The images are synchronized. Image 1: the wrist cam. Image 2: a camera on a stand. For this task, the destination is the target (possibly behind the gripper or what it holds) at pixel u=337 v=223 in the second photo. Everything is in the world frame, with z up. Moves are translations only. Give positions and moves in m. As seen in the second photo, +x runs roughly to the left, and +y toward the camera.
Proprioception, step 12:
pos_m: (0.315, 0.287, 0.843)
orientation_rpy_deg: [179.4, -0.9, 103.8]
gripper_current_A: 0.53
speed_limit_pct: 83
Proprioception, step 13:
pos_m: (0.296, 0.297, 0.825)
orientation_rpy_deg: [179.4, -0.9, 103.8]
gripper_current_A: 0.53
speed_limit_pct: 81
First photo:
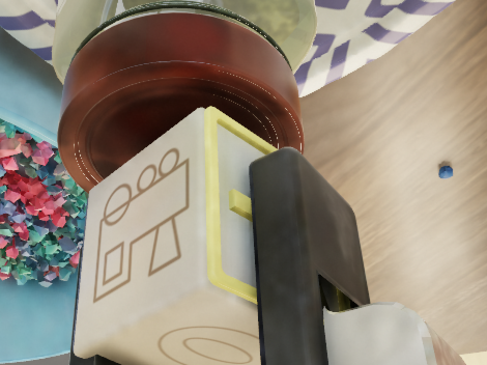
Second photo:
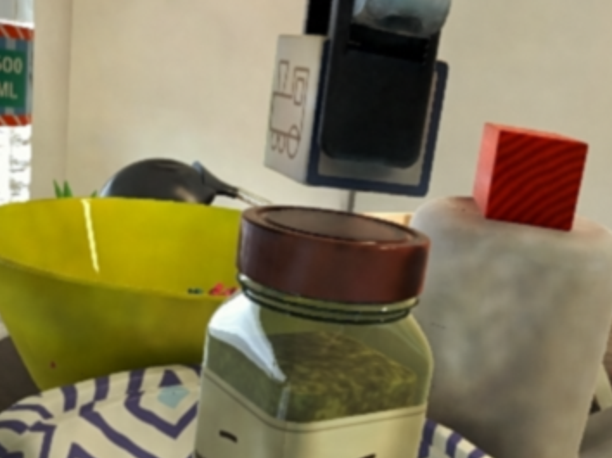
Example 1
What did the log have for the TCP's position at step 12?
(0.315, 0.287, 0.843)

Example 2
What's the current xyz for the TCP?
(0.296, 0.297, 0.825)
